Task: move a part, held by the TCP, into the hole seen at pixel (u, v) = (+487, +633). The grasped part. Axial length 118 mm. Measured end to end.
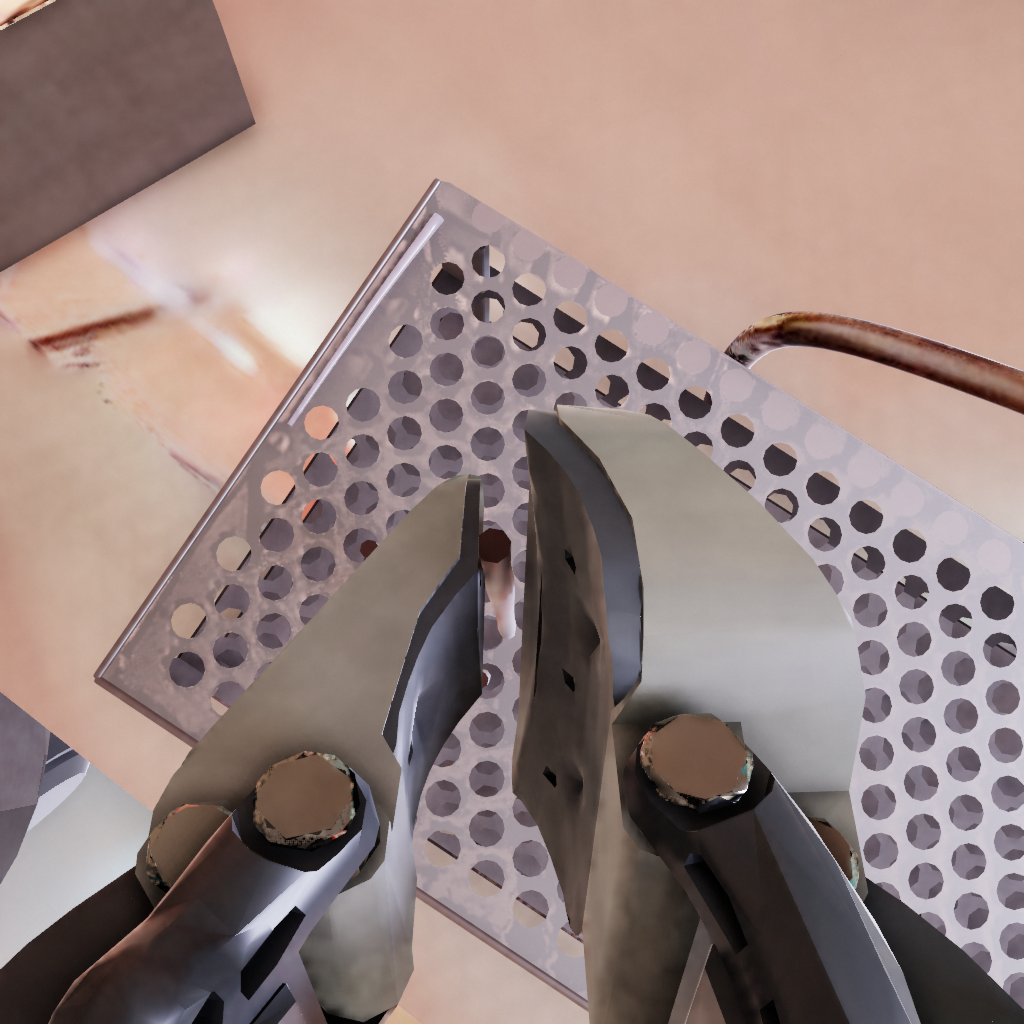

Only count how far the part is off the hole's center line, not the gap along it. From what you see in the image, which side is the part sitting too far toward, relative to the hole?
The right

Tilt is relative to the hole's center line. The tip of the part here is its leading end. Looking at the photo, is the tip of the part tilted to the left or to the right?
To the right.

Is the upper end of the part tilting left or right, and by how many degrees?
Left, 1.6 degrees

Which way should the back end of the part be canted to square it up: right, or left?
It should be canted right.

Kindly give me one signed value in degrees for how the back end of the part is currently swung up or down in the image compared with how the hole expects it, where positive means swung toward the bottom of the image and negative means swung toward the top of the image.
-3.9°

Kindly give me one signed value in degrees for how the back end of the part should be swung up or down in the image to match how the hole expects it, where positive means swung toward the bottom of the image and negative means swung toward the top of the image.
+3.9°

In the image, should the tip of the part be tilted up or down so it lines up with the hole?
up
